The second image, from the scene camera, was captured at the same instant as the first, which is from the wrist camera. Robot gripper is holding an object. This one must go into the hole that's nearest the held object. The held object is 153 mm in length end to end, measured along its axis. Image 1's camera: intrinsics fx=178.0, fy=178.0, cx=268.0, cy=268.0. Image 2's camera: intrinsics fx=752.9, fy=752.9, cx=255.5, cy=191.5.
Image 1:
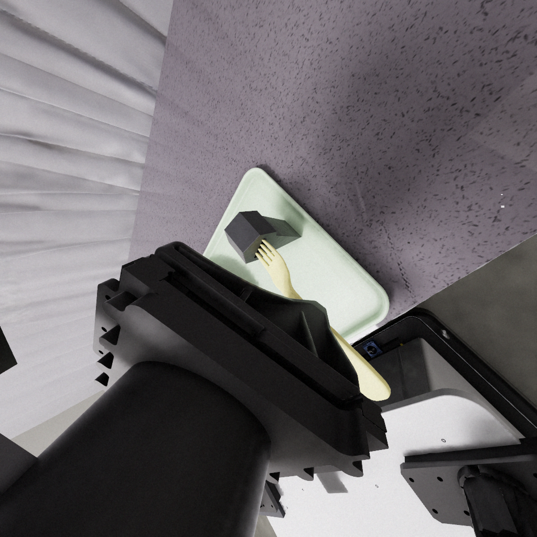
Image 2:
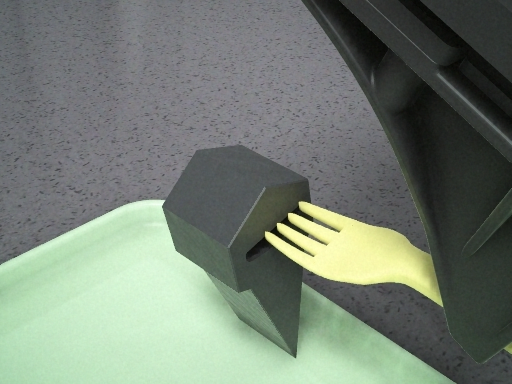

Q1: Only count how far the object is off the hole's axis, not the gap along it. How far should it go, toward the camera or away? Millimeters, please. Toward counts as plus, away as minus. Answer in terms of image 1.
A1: -6.7 mm

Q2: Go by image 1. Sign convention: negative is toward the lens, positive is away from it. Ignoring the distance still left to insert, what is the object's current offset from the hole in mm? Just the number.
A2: -6.7

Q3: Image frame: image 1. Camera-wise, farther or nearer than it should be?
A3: Nearer
